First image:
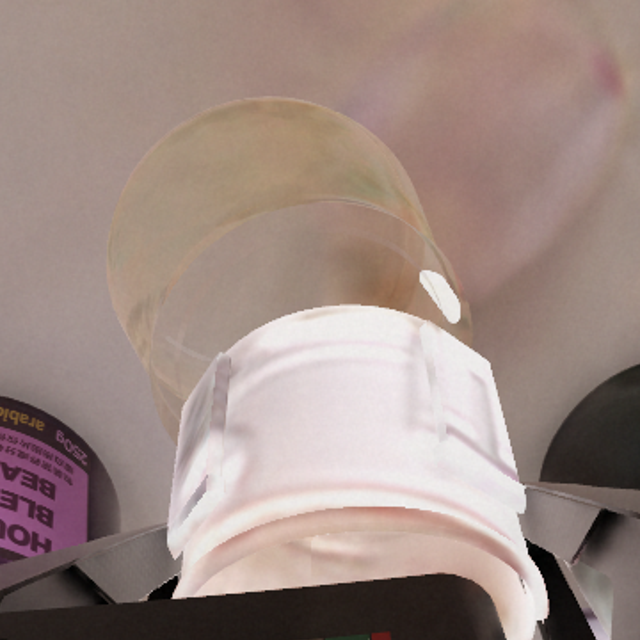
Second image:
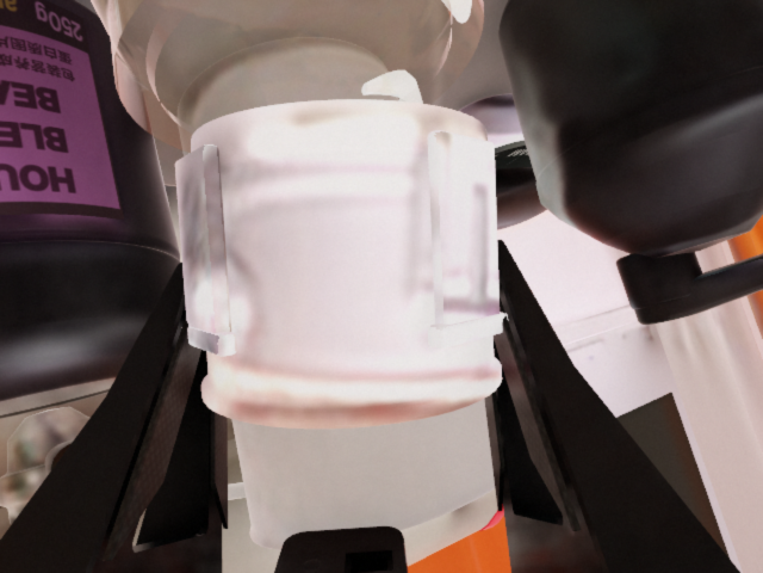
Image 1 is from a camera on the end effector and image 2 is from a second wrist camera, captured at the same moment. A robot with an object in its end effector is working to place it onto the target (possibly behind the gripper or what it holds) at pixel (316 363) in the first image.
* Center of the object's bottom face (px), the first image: [345, 423]
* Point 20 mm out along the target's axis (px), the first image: [337, 408]
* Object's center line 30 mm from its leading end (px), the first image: [352, 535]
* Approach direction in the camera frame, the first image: [-0.30, -0.59, 0.75]
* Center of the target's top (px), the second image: [311, 80]
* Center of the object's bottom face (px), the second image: [342, 143]
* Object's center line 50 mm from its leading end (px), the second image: [353, 365]
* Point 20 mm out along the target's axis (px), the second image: [336, 171]
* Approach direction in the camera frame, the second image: [-0.26, -0.96, 0.14]
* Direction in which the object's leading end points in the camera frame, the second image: [-0.05, -1.00, -0.07]
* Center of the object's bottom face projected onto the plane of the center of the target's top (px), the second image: [330, 102]
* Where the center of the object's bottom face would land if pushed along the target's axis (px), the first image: [334, 399]
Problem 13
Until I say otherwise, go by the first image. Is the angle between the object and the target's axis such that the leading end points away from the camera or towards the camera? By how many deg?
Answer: Towards, 8 deg
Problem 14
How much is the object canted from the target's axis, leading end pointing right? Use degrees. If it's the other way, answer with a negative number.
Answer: +15
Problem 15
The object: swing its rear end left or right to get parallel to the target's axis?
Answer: Right
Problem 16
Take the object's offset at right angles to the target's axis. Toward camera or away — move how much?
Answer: 10.5 mm toward the camera.
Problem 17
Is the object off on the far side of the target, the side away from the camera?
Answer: Yes
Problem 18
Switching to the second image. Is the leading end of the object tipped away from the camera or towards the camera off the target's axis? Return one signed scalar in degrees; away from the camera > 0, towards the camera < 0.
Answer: -12
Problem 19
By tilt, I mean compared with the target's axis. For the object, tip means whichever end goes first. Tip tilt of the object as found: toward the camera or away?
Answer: As found, the tip is tilted 12° toward the camera.
